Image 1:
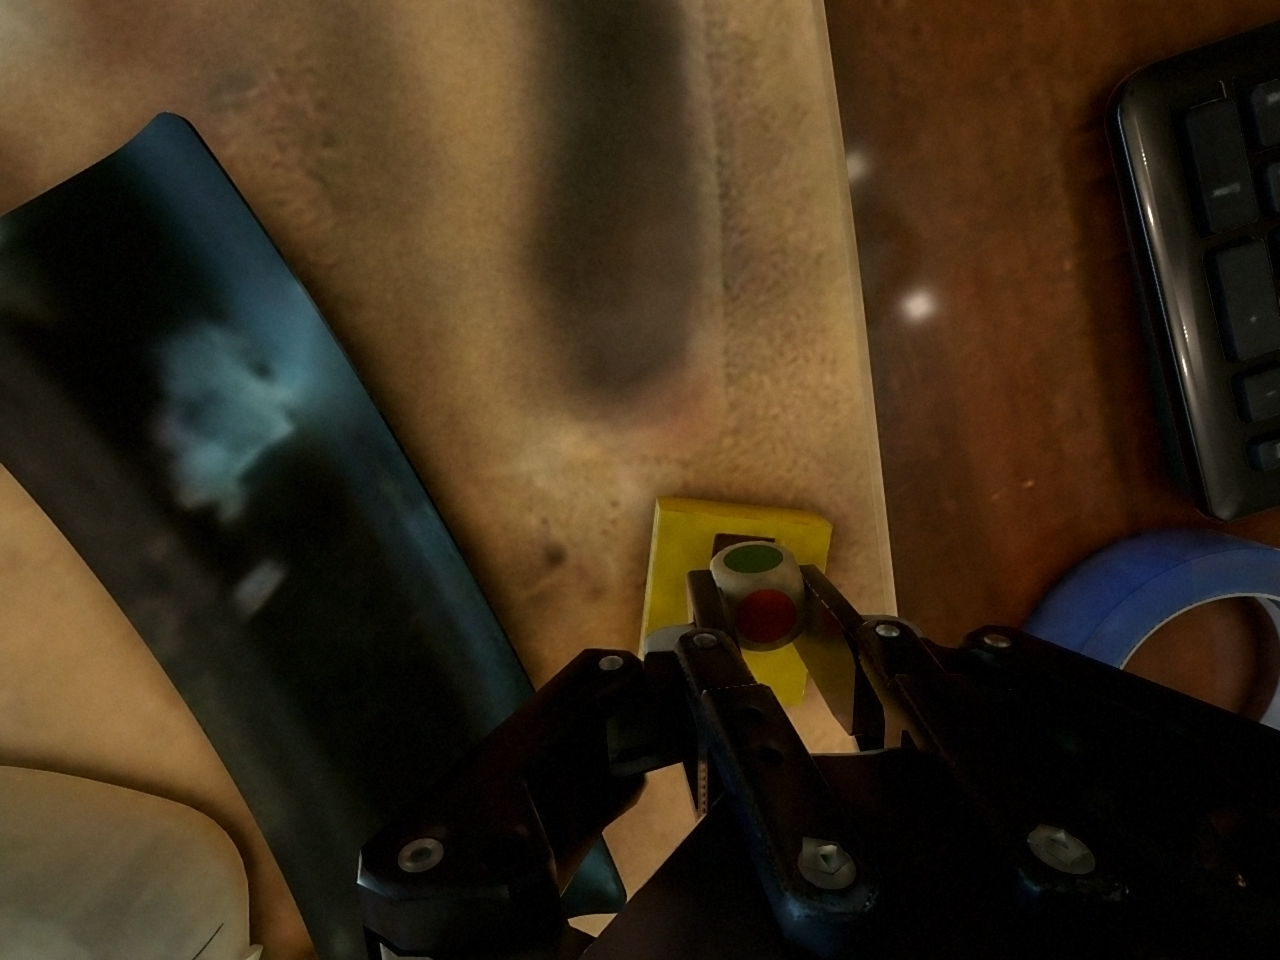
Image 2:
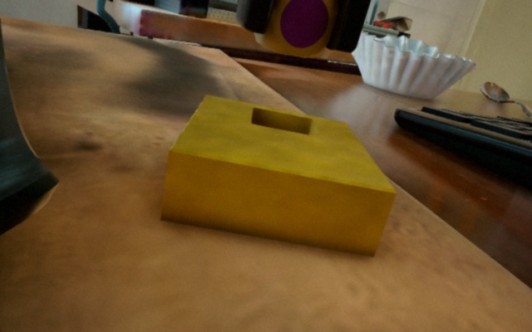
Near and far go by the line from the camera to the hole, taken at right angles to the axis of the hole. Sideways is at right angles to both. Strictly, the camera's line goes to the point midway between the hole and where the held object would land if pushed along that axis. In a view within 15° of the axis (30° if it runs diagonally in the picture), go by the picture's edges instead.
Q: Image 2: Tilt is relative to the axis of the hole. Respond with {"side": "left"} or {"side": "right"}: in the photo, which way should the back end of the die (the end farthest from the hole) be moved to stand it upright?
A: {"side": "left"}
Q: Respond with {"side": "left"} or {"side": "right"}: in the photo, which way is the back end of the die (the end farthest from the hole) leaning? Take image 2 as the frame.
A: {"side": "right"}
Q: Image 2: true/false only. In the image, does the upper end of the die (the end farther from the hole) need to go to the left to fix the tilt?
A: true
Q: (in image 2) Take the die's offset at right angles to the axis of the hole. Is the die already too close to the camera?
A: No
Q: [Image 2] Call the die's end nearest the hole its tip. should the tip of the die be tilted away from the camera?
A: no
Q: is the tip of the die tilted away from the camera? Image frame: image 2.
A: yes
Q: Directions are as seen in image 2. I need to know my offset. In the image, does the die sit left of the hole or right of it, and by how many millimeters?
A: Left of it, 4.8 mm
